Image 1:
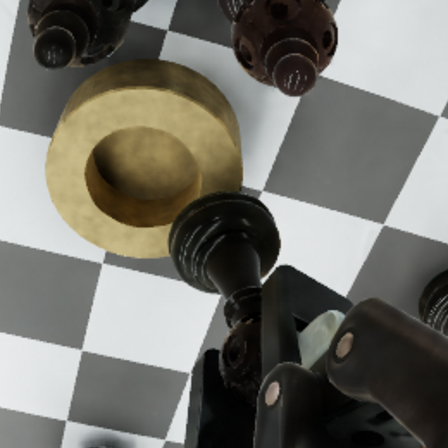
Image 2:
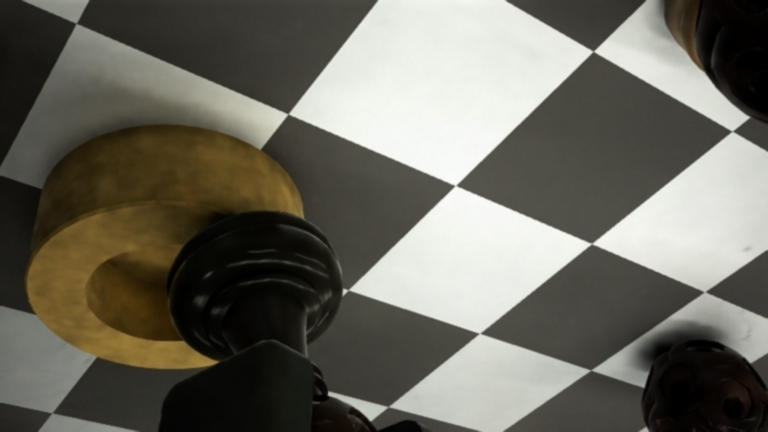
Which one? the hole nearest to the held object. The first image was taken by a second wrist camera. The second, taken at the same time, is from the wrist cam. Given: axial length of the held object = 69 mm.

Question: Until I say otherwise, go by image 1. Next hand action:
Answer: Tilt the held object's back end 14° to the left and 4° toward the viewer, pivoting on its leading end. Move the held object 21.0 mm to the left and 9.6 mm toward the viewer. Then guide it straight in.
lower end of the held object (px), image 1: [221, 234]
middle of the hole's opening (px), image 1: [143, 179]
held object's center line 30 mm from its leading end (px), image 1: [253, 316]
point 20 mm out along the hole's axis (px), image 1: [136, 222]
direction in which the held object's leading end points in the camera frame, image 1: [-0.29, -0.70, 0.65]
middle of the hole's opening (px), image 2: [170, 296]
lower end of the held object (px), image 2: [252, 275]
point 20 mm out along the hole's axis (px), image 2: [164, 388]
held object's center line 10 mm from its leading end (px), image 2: [261, 314]
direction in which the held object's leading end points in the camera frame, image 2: [-0.26, -0.59, 0.77]
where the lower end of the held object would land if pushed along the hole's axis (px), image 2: [251, 234]
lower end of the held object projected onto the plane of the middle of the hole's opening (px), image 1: [221, 214]
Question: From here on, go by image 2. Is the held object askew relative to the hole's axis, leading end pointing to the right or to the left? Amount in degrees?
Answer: left, 7°
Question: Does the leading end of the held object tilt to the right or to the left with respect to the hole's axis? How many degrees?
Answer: left, 7°
